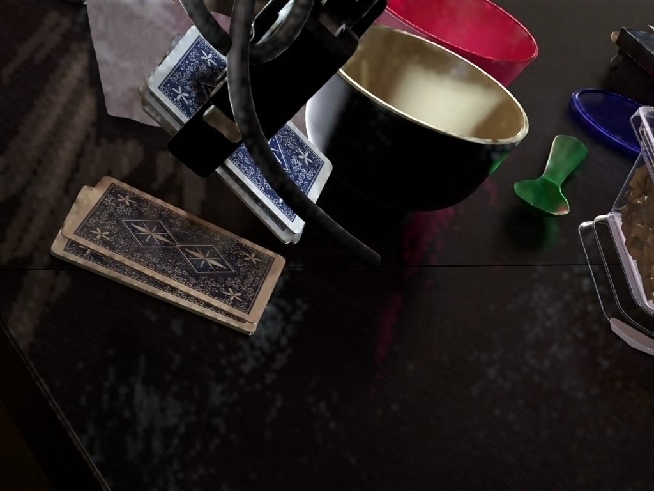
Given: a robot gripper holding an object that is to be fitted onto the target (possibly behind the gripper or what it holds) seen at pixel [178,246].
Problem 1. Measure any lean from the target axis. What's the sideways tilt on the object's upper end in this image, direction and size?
Right, 22°

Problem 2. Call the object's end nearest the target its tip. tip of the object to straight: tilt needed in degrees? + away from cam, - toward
-10°

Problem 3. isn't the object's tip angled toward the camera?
no

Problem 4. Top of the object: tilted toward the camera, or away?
Toward

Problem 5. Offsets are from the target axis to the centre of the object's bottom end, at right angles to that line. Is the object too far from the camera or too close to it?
Too far from the camera, by 23.8 mm.

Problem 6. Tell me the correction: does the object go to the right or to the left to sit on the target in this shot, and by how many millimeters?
To the left, 4.0 millimeters
